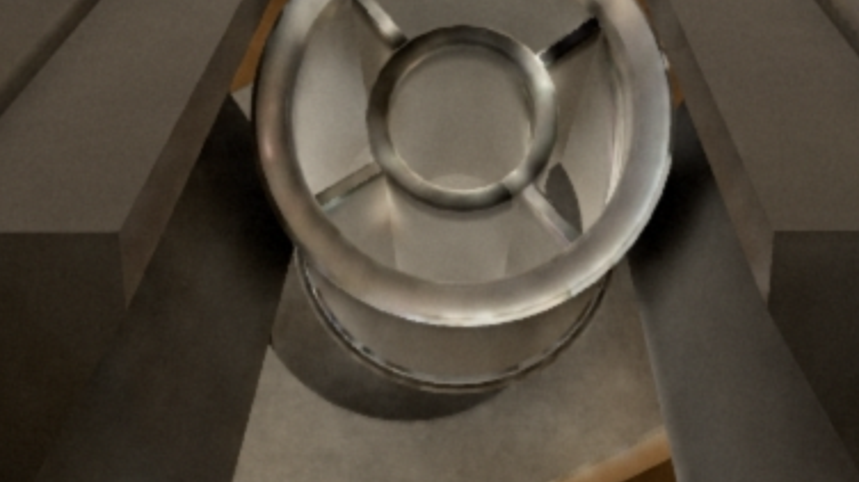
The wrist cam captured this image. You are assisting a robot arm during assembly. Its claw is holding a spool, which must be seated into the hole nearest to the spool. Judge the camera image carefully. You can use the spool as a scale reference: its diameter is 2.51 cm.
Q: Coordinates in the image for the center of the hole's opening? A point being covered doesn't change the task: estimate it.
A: [407, 264]
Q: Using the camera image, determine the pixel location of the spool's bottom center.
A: [456, 231]
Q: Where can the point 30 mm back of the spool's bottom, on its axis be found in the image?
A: [462, 128]
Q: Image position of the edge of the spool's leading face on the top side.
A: [456, 72]
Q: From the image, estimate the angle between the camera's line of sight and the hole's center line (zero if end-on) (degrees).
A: 15°
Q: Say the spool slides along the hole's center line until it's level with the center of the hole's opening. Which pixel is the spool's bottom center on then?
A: [454, 262]
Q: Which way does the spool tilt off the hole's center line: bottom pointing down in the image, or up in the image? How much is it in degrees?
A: up, 4°
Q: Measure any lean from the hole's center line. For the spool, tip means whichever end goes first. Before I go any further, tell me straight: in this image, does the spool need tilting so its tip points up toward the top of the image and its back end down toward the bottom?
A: No
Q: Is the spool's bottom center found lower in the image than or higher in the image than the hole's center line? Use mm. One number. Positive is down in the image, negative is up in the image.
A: -0.2
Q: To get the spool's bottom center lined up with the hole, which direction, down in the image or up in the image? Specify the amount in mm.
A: down, 0.2 mm
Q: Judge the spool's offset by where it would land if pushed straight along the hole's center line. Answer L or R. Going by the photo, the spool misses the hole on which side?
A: R
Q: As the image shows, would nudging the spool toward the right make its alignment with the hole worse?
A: Yes
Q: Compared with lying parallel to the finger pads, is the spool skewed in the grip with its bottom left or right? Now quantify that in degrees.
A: left, 1°
